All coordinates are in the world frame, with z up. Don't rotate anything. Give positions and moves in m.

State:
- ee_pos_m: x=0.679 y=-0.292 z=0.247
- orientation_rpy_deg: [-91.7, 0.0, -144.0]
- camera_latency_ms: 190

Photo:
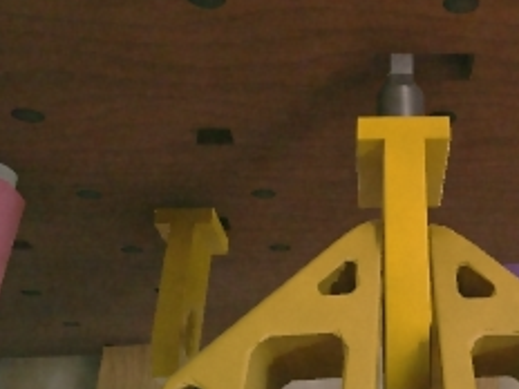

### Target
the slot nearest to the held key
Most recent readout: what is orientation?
[-91.7, 0.0, -144.0]

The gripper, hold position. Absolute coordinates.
x=0.679 y=-0.292 z=0.247
